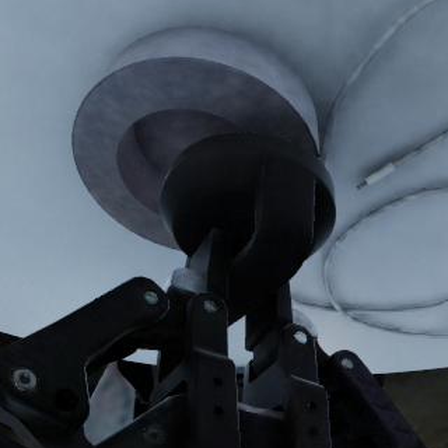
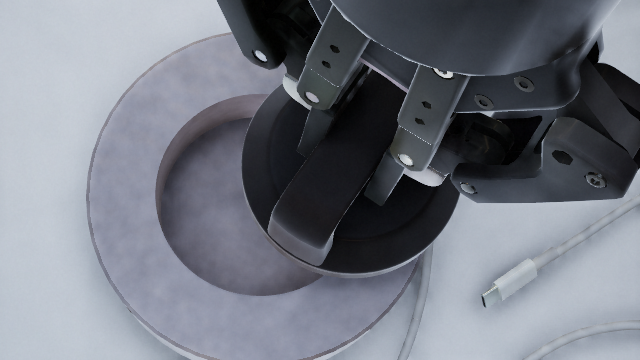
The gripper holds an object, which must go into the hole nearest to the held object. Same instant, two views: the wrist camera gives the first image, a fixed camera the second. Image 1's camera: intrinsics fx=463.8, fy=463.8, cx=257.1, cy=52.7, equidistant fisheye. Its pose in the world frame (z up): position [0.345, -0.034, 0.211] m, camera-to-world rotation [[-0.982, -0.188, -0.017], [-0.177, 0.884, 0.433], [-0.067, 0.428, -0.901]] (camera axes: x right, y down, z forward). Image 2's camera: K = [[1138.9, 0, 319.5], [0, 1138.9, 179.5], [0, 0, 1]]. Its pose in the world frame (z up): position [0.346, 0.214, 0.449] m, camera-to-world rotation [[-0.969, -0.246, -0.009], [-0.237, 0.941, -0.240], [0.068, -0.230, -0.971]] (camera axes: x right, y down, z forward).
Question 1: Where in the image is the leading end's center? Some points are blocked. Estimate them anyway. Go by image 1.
(249, 198)
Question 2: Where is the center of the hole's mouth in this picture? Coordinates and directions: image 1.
(190, 172)
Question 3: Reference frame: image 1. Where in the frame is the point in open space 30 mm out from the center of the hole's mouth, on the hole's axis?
(179, 214)
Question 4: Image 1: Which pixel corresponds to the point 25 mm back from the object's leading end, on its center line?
(243, 239)
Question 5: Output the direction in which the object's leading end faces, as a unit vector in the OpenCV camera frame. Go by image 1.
[0.08, -0.44, 0.89]
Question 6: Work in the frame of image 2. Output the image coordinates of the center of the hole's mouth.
(261, 192)
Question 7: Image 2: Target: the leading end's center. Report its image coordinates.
(350, 172)
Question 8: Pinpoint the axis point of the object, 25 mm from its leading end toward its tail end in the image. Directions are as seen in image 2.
(356, 155)
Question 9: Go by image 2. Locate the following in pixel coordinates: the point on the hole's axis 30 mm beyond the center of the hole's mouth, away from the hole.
(262, 173)
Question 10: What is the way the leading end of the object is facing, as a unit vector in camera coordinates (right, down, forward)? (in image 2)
[-0.06, 0.22, 0.97]
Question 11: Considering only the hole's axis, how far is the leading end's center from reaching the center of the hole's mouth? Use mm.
21.2 mm
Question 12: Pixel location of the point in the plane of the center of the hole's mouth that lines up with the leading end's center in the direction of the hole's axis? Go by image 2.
(345, 185)
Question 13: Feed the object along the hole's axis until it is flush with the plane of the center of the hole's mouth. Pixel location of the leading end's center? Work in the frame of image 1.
(252, 168)
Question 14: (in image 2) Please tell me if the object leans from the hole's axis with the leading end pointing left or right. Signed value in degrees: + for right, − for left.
1
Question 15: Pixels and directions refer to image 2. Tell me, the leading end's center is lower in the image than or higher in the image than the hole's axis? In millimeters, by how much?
3.1 mm higher
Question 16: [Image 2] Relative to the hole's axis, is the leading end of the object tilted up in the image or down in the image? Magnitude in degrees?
1° up
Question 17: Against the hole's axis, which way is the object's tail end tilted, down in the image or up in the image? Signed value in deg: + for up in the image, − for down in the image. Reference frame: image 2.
-1
